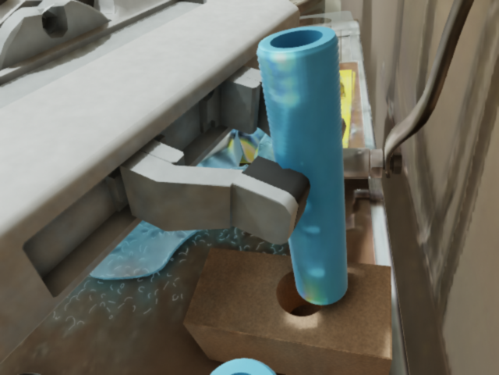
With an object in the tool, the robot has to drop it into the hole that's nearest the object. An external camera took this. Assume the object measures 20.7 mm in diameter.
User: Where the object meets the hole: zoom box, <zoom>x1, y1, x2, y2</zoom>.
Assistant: <zoom>180, 110, 410, 340</zoom>
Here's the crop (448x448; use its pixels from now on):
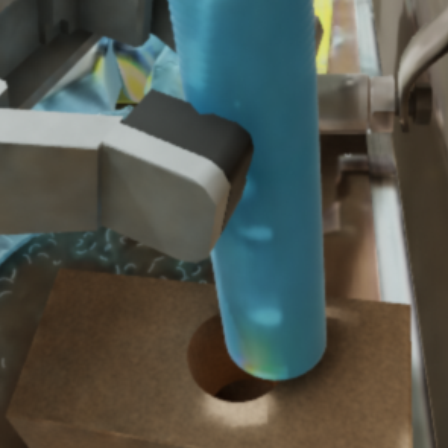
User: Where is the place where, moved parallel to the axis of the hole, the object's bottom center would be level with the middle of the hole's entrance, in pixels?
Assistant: (276, 347)
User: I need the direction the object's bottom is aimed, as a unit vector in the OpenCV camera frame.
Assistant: [0.18, 0.78, 0.60]
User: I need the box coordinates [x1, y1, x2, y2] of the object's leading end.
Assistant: [226, 300, 326, 381]
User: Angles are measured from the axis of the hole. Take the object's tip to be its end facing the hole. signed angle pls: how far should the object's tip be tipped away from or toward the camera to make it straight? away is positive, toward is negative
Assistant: +8°
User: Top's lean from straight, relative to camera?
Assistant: 8° away from the camera.
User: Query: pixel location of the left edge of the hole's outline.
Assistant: (187, 359)
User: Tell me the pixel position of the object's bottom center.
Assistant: (275, 338)
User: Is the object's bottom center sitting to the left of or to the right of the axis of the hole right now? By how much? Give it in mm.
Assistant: 8.5 mm right
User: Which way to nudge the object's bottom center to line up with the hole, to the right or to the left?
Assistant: Left
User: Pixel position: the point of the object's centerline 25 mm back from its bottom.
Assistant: (266, 255)
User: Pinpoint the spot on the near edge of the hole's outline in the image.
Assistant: (242, 402)
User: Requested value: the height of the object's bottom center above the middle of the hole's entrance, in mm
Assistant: 3.8
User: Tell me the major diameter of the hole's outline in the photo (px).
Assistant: 101
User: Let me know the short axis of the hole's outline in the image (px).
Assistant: 91
